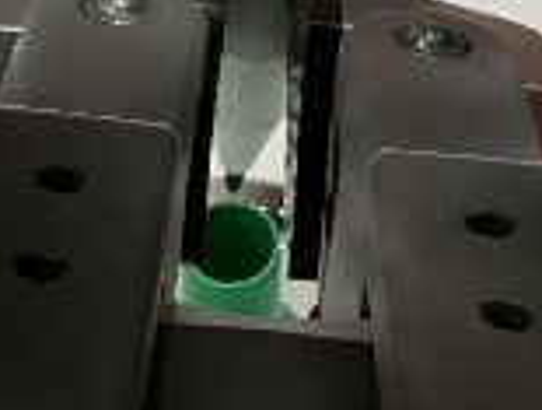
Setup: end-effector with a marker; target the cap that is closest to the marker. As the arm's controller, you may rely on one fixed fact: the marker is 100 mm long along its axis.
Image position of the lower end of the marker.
(232, 195)

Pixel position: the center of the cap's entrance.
(230, 243)

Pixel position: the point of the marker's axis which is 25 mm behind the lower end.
(254, 20)

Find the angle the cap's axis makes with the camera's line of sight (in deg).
29.0°

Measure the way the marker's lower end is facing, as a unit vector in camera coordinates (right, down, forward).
[-0.07, 0.67, 0.74]

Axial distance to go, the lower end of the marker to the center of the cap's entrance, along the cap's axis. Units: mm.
13.7 mm

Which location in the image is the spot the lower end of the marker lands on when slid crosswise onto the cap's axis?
(229, 175)

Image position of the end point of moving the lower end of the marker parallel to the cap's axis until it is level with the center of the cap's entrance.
(232, 263)

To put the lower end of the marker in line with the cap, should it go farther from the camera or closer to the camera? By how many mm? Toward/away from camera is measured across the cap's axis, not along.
farther, 2.3 mm

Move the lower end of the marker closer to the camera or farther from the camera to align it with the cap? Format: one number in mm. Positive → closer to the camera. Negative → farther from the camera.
-2.3

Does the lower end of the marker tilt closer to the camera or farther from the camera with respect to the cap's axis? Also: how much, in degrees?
closer, 8.8°

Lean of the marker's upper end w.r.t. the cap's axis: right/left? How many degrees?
right, 4.8°
